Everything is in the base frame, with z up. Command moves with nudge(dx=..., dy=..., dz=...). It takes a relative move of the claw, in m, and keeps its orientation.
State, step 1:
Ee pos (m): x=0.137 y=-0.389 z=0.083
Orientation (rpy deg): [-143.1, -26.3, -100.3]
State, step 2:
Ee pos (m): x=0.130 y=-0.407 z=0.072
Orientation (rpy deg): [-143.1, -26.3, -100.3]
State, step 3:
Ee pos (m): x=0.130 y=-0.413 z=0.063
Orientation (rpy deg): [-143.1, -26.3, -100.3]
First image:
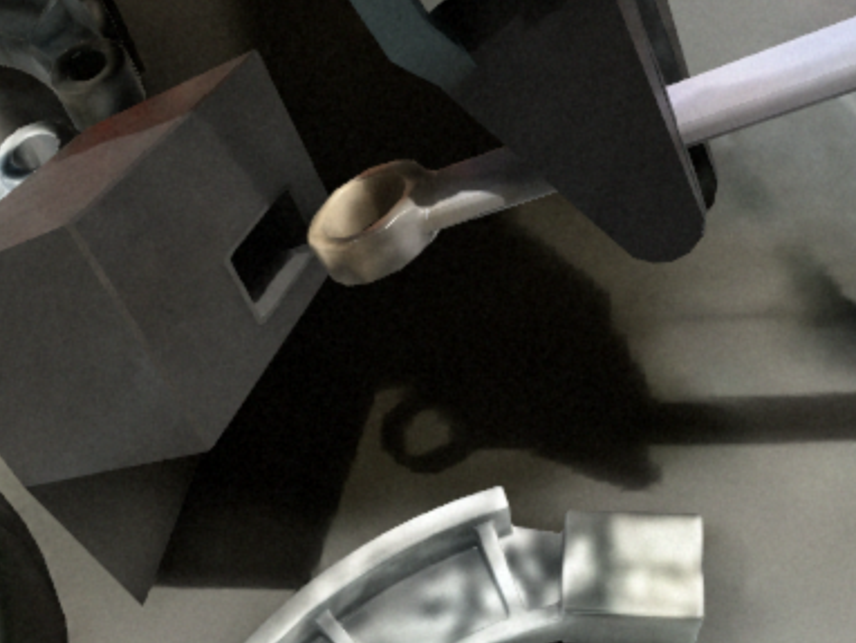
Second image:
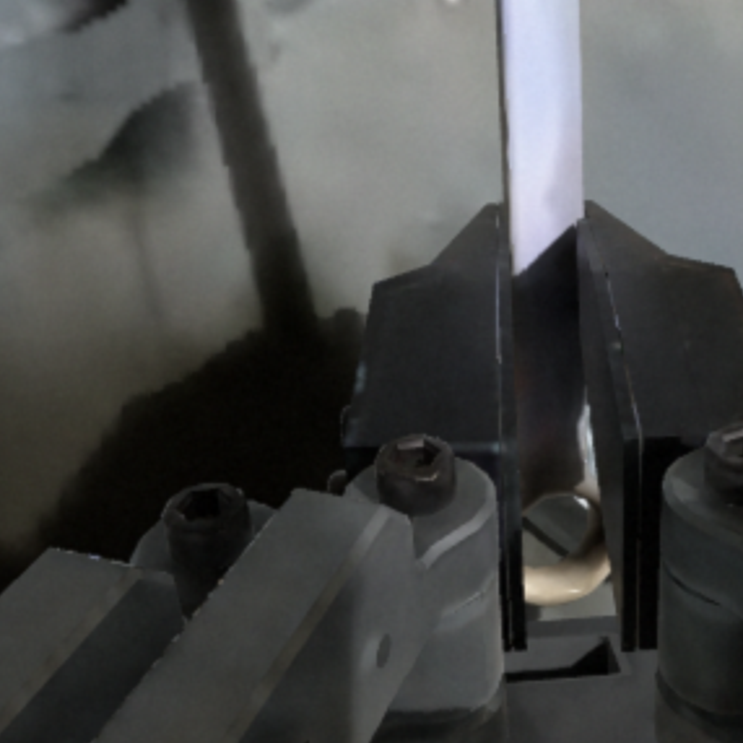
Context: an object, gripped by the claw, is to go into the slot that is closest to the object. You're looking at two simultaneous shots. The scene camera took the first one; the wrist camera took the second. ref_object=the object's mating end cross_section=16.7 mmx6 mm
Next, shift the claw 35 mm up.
nudge(dx=0.000, dy=0.000, dz=0.035)

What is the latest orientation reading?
[-143.1, -26.3, -100.3]

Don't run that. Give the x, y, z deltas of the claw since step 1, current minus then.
x=-0.007 y=-0.024 z=-0.020
